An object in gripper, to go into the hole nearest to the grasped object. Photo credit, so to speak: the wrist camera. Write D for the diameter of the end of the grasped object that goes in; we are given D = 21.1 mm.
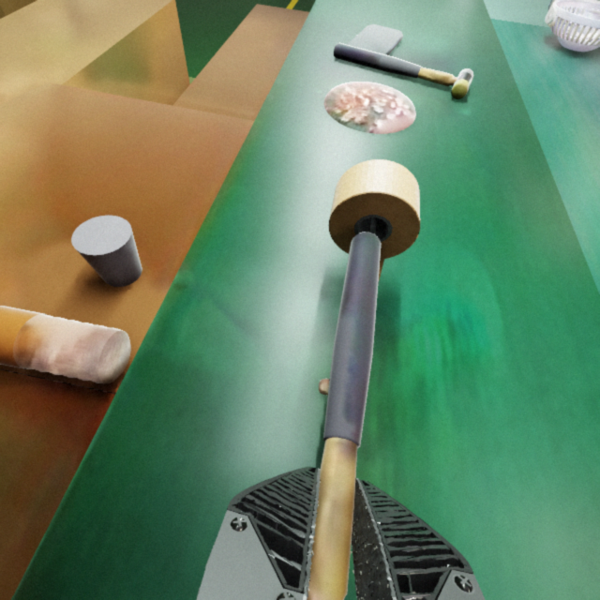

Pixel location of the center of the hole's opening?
[372, 229]

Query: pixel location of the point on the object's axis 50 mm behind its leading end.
[360, 290]

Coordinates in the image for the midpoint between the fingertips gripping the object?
[334, 481]

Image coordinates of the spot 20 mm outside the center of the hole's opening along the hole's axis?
[371, 249]

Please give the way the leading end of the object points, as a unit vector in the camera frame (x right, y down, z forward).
[0.20, -0.72, 0.66]

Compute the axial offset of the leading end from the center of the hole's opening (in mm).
9.3 mm

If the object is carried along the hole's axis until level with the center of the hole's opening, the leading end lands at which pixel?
[367, 232]

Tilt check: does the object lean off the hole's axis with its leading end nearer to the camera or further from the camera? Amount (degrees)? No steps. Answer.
Further, 7°

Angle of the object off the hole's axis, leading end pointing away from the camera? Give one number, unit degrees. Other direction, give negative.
7

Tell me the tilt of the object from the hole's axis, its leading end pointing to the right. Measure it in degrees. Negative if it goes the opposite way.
1
